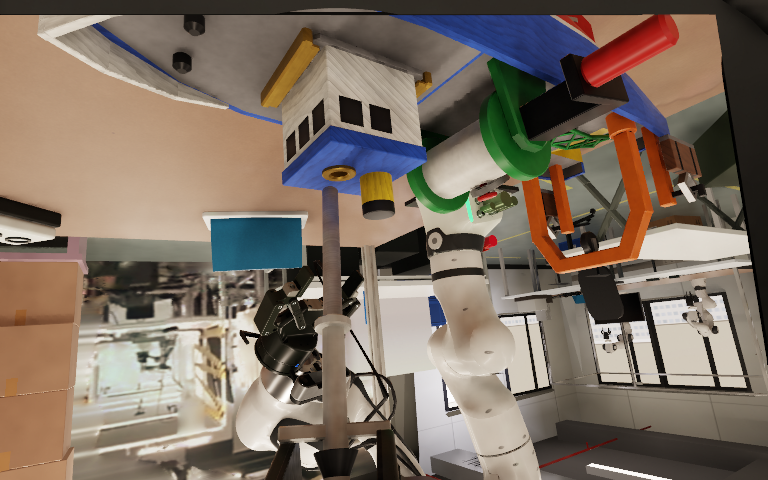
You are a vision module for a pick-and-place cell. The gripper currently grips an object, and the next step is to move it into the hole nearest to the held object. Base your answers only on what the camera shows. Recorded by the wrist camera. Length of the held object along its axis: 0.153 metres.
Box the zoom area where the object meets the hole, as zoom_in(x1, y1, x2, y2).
zoom_in(280, 140, 380, 240)
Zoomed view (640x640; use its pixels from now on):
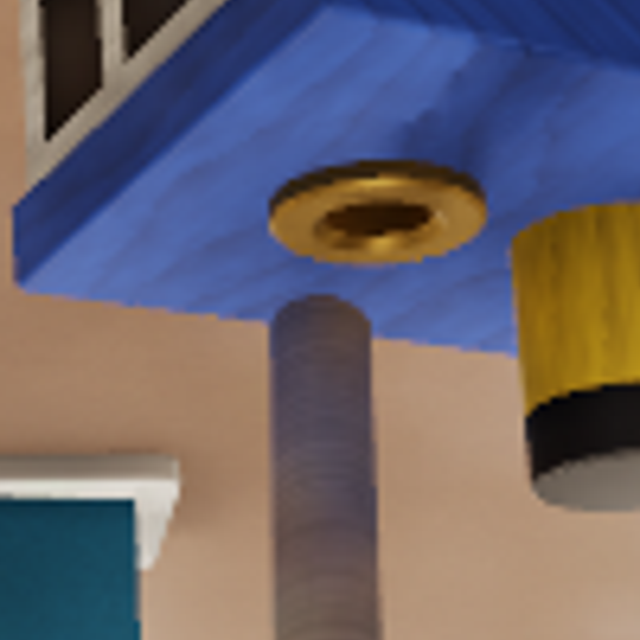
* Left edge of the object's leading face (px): (273,313)
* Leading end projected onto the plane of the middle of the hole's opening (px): (316,258)
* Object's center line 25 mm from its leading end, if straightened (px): (340,616)
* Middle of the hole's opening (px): (379,227)
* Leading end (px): (320,312)
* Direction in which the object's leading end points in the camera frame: [-0.09, -0.83, 0.56]
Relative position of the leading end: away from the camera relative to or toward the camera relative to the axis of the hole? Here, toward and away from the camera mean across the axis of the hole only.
Away
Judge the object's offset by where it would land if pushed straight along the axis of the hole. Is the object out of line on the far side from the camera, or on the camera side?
On the far side from the camera, 6 mm.
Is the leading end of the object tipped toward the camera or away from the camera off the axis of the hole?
Away
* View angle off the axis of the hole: 68 degrees
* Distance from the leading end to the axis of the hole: 8 mm
